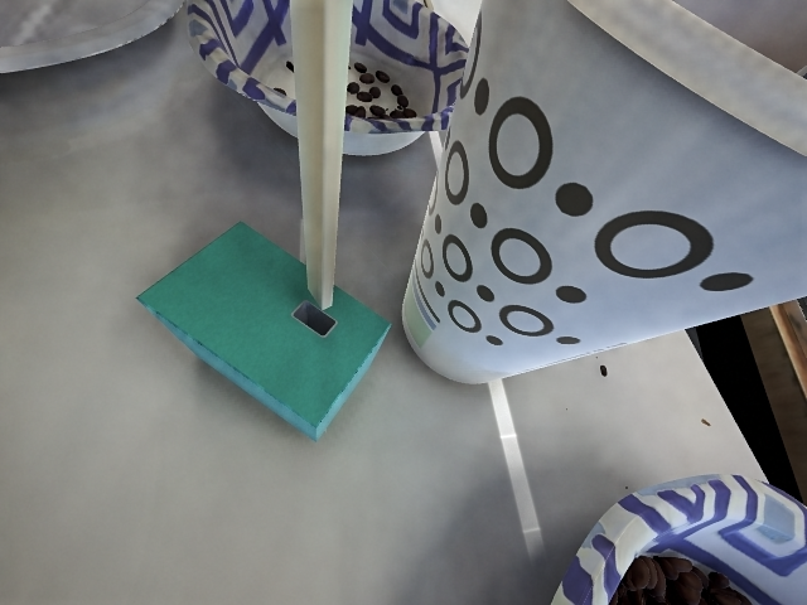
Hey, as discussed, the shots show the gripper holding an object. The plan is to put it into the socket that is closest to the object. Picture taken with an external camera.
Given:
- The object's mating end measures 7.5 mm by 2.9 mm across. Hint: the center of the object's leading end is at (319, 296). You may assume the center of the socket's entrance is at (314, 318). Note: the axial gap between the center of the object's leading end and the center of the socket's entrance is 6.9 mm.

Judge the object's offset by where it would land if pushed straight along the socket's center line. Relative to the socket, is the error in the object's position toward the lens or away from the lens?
Away from the lens

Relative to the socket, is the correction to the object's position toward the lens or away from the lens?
Toward the lens

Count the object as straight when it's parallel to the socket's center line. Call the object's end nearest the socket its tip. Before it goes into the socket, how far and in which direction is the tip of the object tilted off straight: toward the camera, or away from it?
1.9° toward the camera

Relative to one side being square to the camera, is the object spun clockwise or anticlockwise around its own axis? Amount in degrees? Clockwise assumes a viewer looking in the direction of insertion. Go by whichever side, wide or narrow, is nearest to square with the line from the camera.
anticlockwise, 29.6°

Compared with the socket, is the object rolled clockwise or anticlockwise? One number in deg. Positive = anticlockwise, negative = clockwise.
-22.4

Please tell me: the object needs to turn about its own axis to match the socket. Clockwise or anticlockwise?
anticlockwise

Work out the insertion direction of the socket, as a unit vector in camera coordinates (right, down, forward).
[-0.24, 0.45, 0.86]

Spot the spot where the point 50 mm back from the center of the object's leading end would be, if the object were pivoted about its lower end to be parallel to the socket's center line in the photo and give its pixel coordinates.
(324, 78)

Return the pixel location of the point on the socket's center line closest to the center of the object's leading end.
(314, 306)

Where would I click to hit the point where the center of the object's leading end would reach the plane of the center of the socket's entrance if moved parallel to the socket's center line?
(319, 308)
